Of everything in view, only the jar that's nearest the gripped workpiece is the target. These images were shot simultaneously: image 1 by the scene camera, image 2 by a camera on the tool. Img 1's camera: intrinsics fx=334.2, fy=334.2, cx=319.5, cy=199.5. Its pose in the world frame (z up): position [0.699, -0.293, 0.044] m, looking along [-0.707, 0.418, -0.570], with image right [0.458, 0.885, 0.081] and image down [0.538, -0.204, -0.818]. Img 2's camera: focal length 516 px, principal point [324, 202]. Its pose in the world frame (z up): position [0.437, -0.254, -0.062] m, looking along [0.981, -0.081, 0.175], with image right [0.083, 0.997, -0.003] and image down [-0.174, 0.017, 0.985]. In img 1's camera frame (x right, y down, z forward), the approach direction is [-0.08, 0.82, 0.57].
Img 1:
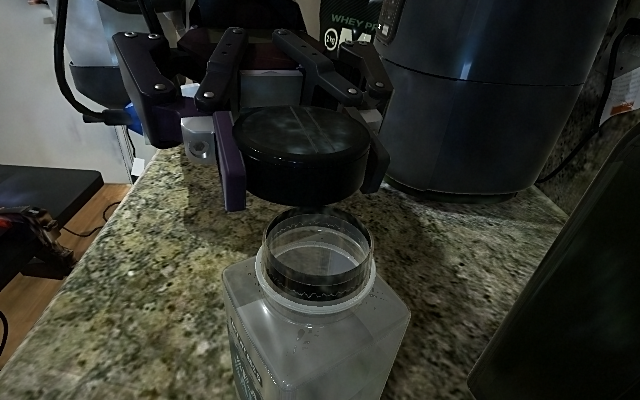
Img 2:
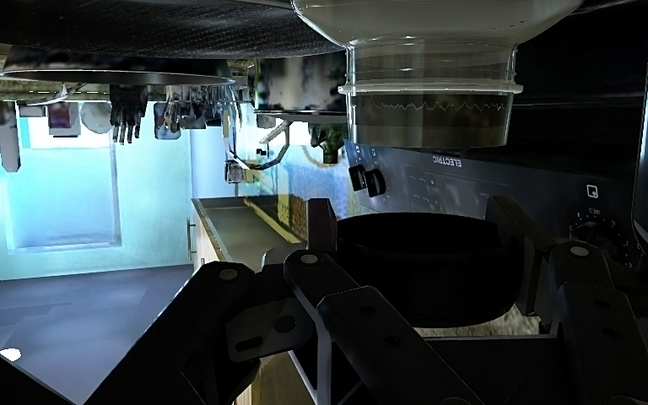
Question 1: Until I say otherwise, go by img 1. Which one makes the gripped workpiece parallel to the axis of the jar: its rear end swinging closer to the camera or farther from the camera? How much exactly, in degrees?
0.2 degrees closer

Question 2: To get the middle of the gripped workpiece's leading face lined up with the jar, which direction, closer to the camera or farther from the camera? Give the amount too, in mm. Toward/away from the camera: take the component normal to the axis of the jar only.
13 mm closer

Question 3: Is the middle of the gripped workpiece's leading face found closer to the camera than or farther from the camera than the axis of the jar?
farther
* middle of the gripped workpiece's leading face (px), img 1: [300, 170]
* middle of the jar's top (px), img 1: [318, 235]
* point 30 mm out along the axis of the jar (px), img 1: [325, 177]
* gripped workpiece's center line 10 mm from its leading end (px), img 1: [301, 148]
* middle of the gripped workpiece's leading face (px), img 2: [419, 229]
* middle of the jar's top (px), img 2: [425, 142]
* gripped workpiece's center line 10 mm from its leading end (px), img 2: [418, 262]
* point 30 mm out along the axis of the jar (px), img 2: [422, 234]
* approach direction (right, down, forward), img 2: [0.00, -0.98, -0.17]
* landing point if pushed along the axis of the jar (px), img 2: [422, 145]
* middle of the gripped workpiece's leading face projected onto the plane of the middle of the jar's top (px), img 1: [297, 215]
